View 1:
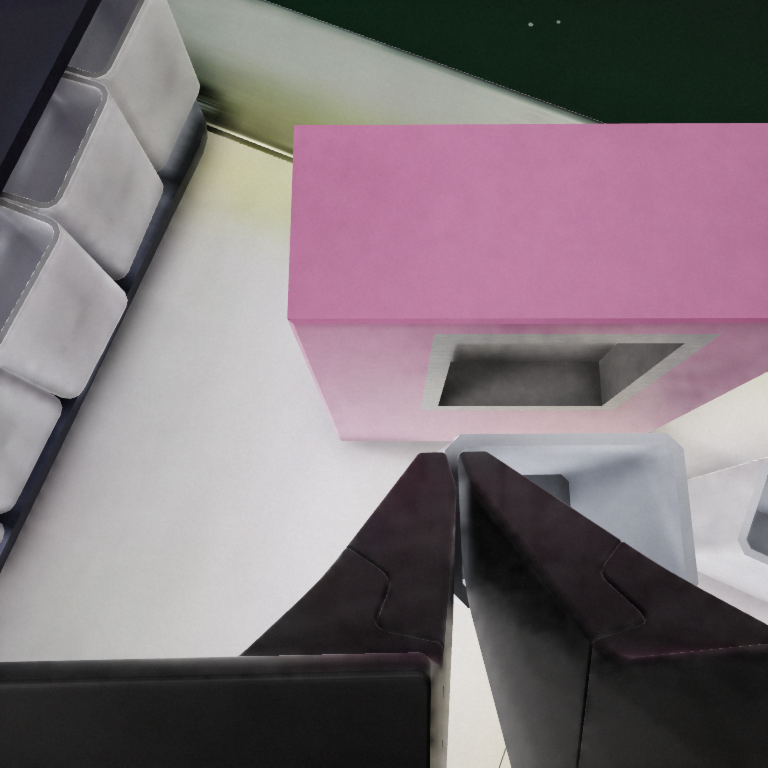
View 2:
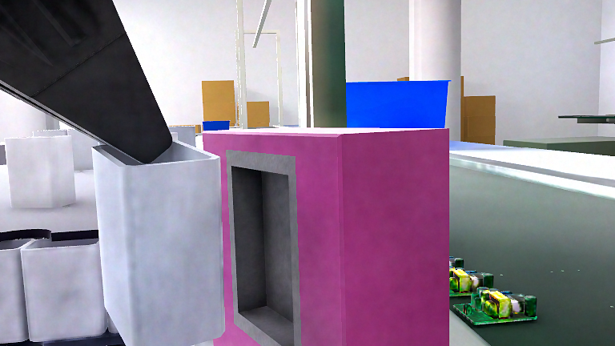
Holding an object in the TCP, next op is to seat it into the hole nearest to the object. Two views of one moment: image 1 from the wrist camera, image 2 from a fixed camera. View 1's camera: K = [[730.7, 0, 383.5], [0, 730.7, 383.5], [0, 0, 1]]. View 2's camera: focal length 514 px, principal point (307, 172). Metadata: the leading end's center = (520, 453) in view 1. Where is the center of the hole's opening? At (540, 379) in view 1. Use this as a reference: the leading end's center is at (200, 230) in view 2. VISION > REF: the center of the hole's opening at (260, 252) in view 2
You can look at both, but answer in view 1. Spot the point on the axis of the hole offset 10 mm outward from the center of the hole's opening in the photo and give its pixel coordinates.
(543, 430)
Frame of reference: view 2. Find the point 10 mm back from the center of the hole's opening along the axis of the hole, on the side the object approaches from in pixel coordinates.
(228, 258)
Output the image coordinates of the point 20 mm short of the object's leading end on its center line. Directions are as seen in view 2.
(128, 243)
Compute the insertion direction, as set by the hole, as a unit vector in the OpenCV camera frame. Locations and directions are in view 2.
[0.85, -0.08, 0.51]
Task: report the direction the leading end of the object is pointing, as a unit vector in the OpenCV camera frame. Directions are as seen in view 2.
[0.84, -0.11, 0.53]
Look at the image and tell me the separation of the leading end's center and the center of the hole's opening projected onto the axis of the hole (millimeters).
16 mm
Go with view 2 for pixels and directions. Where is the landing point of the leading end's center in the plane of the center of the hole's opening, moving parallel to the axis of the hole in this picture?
(250, 223)
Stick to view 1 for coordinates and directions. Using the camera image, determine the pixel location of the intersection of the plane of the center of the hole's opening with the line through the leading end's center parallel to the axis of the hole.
(517, 369)
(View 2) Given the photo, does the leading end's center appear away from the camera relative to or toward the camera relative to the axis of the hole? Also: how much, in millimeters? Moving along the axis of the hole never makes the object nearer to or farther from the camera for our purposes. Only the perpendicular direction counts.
Away, 4 mm
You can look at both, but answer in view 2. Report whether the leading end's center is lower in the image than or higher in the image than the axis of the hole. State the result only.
Higher
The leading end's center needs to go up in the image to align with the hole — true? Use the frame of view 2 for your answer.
No
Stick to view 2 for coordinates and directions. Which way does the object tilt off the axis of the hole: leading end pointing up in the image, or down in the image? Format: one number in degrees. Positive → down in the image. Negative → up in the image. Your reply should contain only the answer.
-2
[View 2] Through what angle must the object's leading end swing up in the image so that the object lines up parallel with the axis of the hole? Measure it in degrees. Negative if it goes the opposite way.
-2
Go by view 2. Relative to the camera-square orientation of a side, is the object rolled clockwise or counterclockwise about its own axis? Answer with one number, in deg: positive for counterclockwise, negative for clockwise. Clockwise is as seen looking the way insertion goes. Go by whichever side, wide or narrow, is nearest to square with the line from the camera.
-19
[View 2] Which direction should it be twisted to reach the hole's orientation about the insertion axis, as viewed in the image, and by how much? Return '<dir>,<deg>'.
counterclockwise,6
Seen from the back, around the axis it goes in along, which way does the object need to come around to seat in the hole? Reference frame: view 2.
Counterclockwise
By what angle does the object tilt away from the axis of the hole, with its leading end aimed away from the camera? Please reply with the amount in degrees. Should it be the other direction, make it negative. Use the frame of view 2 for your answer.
+1
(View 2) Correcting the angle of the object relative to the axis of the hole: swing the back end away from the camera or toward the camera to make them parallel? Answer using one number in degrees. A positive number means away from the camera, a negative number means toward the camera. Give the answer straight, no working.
+1
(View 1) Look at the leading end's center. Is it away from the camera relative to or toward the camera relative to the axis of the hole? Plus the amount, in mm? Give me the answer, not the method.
Toward, 9 mm
